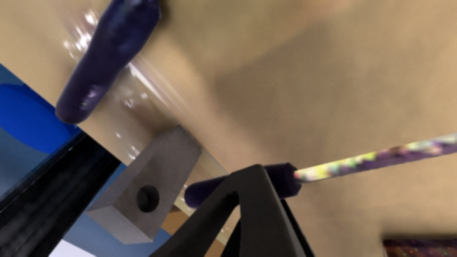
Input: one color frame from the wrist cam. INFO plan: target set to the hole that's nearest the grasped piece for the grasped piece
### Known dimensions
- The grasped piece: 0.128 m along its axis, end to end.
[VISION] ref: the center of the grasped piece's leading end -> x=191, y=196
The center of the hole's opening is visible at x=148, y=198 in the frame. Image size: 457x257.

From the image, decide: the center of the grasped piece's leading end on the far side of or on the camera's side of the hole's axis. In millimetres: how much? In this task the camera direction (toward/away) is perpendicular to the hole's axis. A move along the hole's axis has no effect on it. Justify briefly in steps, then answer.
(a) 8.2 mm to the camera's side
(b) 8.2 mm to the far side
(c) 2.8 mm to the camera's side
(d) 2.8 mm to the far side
Leading end at x=191, y=196, hole at x=148, y=198
Gap along the axis ≈ 30.6 mm
Pushed straight in, it lands at x=153, y=205
Its miss has a component of 4.3 px away from the camera
Scale that way ≈ 1.51 px/mm
Offset = 4.3 / 1.51 = 2.8 mm
Final answer: d
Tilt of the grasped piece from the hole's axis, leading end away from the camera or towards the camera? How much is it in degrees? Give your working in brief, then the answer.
If it were straight, the grasped piece would be seen about 47° from end-on
It's seen about 42° from end-on
Its tail end leans 47 - 42 = 5° towards the camera, so its leading end points away from the camera
Final answer: 5° away
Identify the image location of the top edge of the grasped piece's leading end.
x=189, y=184
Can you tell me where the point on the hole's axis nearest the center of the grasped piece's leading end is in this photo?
x=186, y=189
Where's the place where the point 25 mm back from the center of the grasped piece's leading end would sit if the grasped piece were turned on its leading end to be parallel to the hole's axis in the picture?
x=232, y=187
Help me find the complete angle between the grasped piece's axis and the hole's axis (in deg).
5
